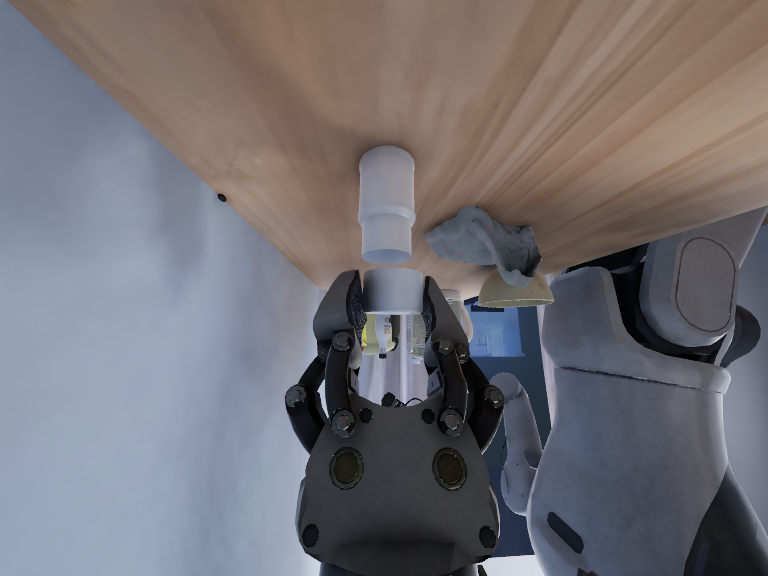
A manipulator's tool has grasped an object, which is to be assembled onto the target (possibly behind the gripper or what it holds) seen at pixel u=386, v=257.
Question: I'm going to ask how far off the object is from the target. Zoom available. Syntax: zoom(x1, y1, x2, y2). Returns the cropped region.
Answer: zoom(310, 220, 440, 350)
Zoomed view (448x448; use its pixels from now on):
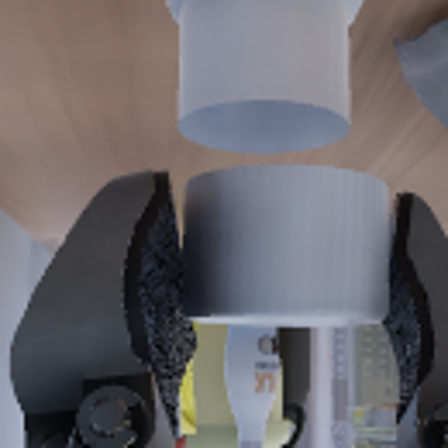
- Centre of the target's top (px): (263, 129)
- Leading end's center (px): (285, 188)
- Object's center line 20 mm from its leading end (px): (284, 298)
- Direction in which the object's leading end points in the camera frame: [0.02, -0.99, 0.16]
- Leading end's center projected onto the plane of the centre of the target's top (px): (285, 126)
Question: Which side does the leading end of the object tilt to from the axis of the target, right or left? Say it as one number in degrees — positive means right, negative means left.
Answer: 1
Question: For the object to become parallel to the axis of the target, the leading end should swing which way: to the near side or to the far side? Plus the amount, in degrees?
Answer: Far side, 1°
